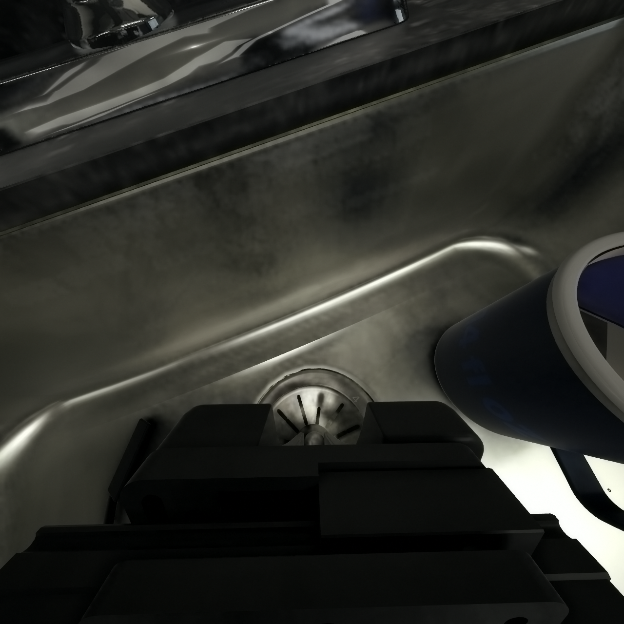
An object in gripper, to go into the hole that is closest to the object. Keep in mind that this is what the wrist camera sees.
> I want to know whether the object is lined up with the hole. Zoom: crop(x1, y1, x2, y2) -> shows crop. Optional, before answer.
crop(110, 210, 490, 590)
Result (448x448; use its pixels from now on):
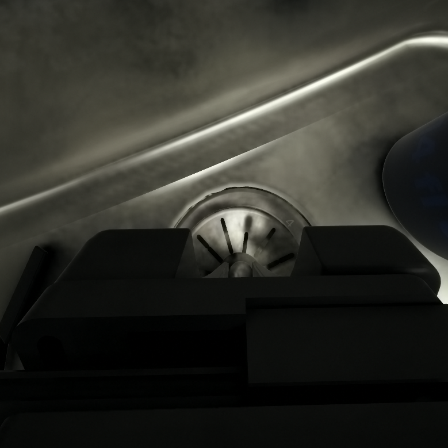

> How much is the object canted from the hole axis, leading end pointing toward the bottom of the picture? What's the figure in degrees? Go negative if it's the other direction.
13
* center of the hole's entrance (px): [241, 277]
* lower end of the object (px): [239, 279]
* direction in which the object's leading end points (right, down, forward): [-0.03, 0.61, 0.79]
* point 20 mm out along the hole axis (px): [237, 284]

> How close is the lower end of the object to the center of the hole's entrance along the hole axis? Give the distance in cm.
Hard to tell when looking along the axis: probably 0.20 to 2.10 cm. A look from the side would settle it.
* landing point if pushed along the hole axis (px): [240, 277]
